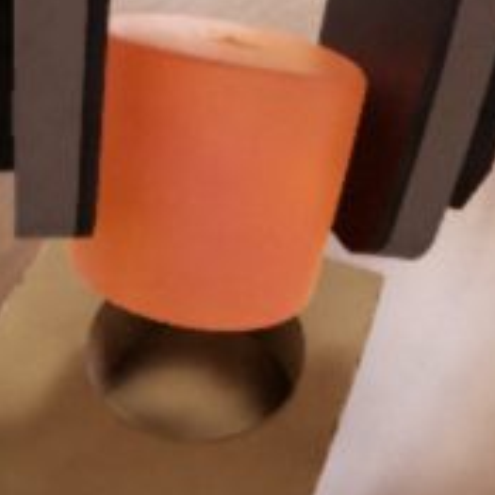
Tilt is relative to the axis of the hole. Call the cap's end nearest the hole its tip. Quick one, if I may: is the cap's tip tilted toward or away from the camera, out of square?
Toward
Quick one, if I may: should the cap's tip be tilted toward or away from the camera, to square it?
Away
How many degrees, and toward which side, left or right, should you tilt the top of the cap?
12 degrees, left
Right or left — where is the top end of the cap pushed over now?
It is pushed over to the right.
